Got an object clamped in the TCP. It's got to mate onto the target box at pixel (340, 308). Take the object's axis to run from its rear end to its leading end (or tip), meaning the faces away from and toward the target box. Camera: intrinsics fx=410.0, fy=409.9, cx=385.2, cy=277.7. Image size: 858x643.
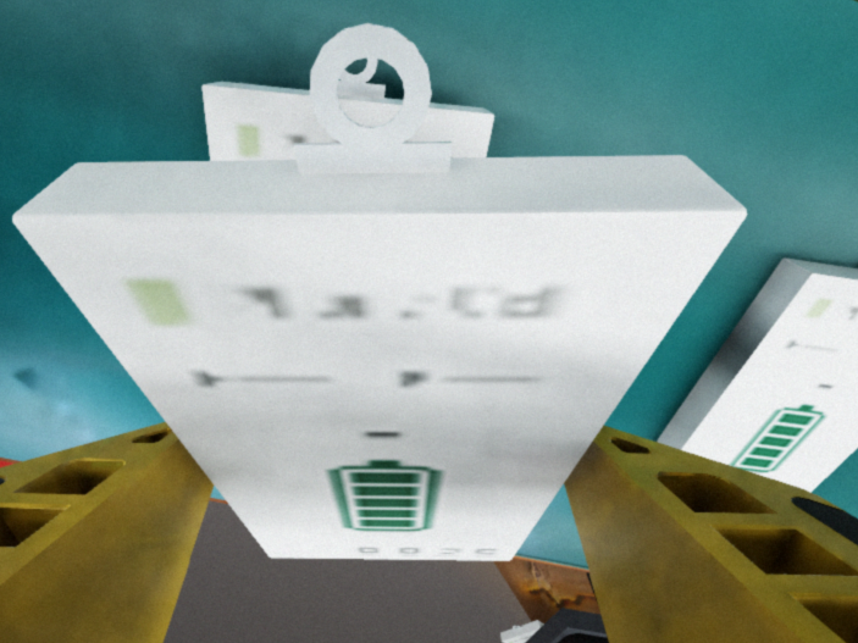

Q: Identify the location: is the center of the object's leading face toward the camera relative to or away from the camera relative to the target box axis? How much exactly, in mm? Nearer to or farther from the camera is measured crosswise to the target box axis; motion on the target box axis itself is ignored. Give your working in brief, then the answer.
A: Leading end at (385, 418), target box at (340, 308)
Gap along the axis ≈ 48.5 mm
Pushed straight on, it lands at (388, 306)
Its miss has a component of 6.9 px toward the camera
Scale that way ≈ 2.47 px/mm
Offset = 6.9 / 2.47 = 2.8 mm
Answer: toward, 2.8 mm
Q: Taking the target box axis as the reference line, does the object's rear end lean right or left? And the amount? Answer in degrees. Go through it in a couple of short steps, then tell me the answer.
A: Leading end at (385, 418)
10 mm back along its center line: (385, 461)
If it were straight, that would be at (384, 455)
The difference has a component of 1.4 px right
At about 4.61 px/mm, that's 1.4 / 4.61 = 0.3 mm
Its rear end leans asin(0.3 / 10) = 2° that way, so its leading end points left
Answer: right, 2°
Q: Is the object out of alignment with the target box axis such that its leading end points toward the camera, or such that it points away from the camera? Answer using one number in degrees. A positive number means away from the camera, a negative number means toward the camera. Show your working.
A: Leading end at (385, 418)
10 mm back along its center line: (385, 461)
If it were straight, that would be at (384, 455)
The difference has a component of 7.2 px away from the camera
At about 3.09 px/mm, that's 7.2 / 3.09 = 2.3 mm
Its rear end leans asin(2.3 / 10) = 13° that way, so its leading end points toward the camera
Answer: -13
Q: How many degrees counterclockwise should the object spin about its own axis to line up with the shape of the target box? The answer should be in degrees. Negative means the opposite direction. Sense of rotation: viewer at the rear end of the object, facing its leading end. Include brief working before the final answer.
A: Across its leading end, its midline runs from (222, 417) to (552, 419)
Matched to the target box, that would run from (217, 408) to (547, 428)
So it's rolled about 6° counterclockwise
Answer: -6
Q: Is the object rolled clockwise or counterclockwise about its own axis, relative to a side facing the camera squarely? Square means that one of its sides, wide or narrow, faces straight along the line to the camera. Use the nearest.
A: counterclockwise
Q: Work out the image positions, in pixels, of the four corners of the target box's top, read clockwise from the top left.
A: (199, 82), (497, 112), (427, 447), (239, 433)
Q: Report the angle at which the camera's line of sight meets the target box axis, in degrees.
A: 34°
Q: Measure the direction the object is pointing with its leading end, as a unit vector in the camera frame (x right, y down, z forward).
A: [0.02, -0.68, 0.74]
